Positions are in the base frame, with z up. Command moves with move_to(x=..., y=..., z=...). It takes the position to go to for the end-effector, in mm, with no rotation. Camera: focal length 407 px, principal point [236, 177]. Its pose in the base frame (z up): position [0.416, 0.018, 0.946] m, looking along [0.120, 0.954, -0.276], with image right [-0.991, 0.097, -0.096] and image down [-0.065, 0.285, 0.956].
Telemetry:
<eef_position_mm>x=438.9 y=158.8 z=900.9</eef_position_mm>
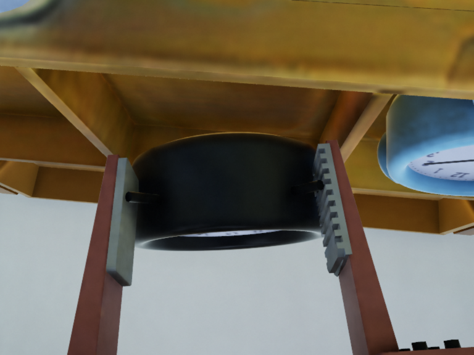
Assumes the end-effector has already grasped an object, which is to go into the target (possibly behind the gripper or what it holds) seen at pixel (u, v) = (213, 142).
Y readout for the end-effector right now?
158.8 mm
